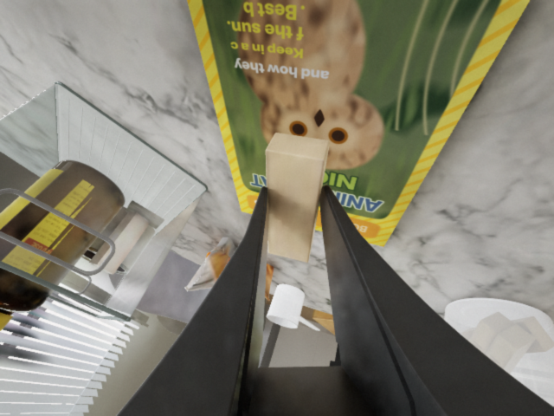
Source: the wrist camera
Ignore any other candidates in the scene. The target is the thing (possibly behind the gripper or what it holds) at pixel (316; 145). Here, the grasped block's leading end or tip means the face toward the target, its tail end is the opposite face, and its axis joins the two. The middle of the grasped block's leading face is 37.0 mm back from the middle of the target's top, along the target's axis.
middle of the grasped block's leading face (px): (297, 196)
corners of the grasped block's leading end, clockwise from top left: (275, 131), (330, 139), (312, 243), (274, 234)
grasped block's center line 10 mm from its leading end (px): (292, 209)
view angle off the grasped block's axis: 43°
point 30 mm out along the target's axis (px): (304, 181)
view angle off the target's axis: 41°
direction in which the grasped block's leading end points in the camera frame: [0.27, -0.68, 0.68]
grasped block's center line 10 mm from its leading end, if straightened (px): (292, 211)
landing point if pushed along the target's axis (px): (313, 151)
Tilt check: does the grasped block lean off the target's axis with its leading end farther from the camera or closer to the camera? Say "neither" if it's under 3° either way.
farther
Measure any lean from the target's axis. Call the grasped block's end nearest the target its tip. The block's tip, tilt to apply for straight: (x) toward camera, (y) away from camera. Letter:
x
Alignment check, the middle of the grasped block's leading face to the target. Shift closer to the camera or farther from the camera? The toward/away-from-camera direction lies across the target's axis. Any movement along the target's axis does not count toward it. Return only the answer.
closer
